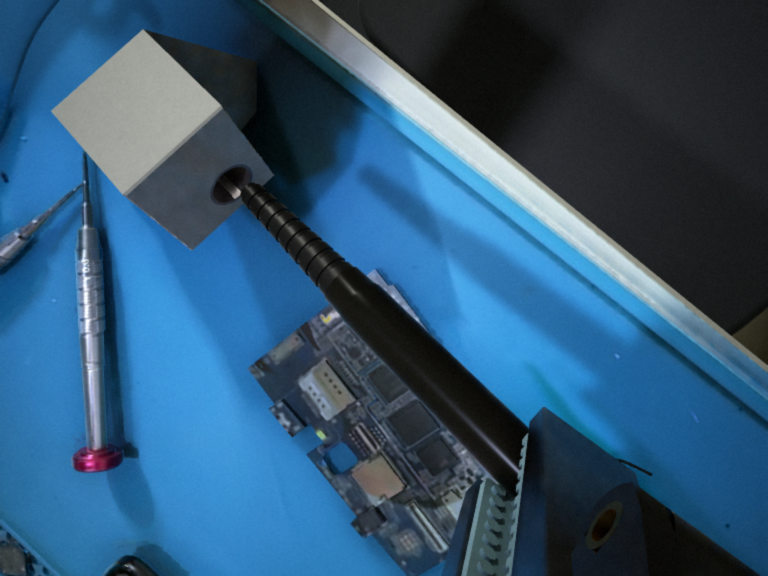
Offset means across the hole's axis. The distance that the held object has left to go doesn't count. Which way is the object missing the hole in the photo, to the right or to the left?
It's missing it to the right.
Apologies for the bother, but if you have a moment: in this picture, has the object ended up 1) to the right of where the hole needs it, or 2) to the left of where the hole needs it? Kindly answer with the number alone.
1
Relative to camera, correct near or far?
Far
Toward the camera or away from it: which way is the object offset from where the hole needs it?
Toward
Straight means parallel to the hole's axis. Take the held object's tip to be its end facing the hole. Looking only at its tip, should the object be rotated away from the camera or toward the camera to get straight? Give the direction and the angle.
Away from the camera, 4°
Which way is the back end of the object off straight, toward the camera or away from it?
Away from the camera, by 4°.
